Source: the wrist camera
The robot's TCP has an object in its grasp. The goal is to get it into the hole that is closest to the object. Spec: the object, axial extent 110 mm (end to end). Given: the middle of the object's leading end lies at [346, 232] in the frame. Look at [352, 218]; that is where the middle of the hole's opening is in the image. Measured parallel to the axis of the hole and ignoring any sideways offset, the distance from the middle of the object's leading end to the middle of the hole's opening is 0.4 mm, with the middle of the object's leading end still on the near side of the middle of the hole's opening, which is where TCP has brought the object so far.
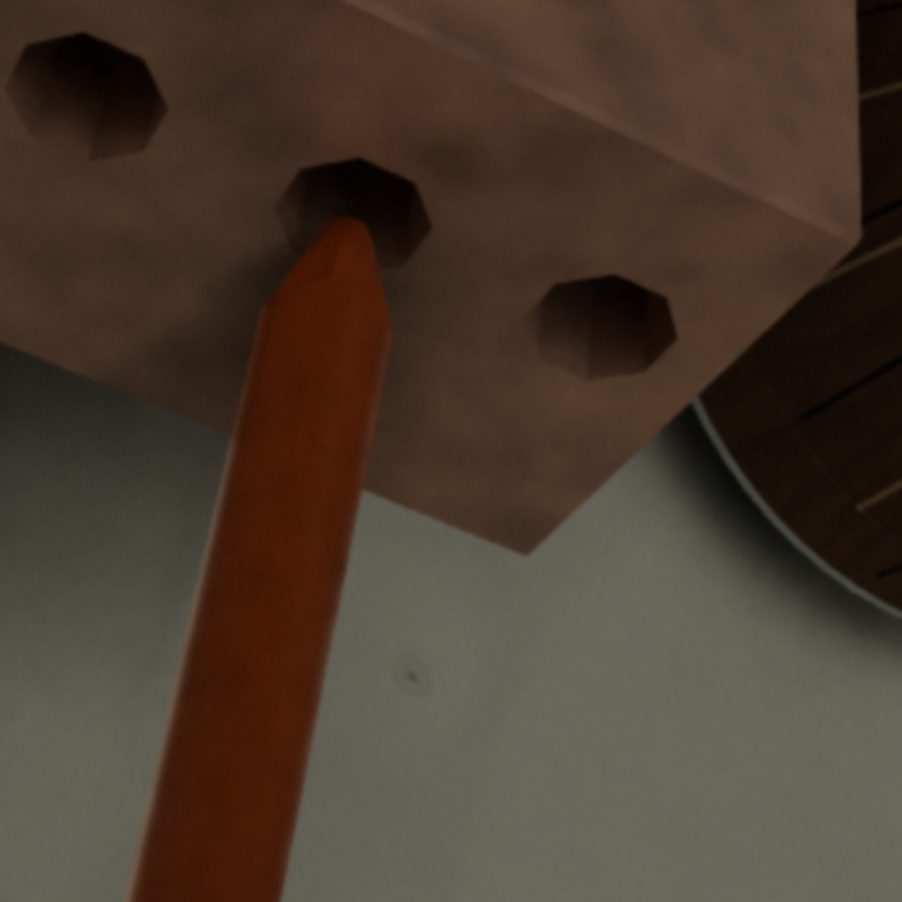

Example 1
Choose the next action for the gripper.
Tilt the object's rear end 2 deg right and 6 deg closer to the camera, pivoting on its leading end. Move the object 1 mm closer to the camera. Then guide it straight in.
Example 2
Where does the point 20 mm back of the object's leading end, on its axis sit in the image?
[278, 544]
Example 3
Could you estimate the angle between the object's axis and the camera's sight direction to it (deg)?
50
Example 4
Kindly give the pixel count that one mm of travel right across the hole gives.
18.6
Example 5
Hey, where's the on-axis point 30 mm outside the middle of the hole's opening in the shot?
[280, 681]
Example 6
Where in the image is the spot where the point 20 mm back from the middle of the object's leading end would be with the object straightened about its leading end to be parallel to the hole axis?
[299, 525]
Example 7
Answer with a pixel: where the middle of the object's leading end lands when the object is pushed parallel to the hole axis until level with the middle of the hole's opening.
[346, 226]
